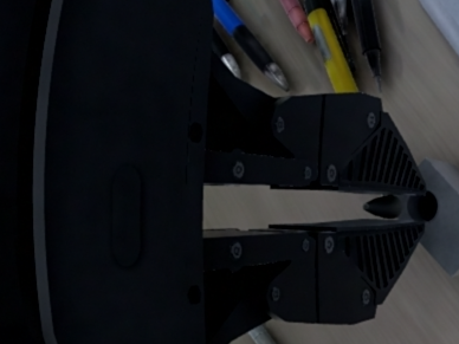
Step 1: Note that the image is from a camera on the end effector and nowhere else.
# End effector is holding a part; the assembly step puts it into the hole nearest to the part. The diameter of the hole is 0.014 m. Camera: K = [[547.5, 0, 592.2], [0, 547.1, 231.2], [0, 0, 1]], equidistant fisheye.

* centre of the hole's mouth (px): x=422, y=206
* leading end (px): x=391, y=207
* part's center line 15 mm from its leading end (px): x=372, y=206
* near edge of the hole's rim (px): x=437, y=206
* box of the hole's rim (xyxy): [407, 189, 437, 223]
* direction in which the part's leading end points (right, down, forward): [0.14, -0.03, 0.99]
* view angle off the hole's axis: 23°
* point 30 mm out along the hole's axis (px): x=390, y=205
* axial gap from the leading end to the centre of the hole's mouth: 15.9 mm
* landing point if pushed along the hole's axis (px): x=408, y=207
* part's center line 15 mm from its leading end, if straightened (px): x=374, y=207

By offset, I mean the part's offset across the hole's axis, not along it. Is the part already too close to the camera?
No

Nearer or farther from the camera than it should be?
farther

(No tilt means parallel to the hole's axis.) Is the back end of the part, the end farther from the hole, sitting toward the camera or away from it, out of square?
Away from it
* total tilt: 3°
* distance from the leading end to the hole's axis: 6.4 mm
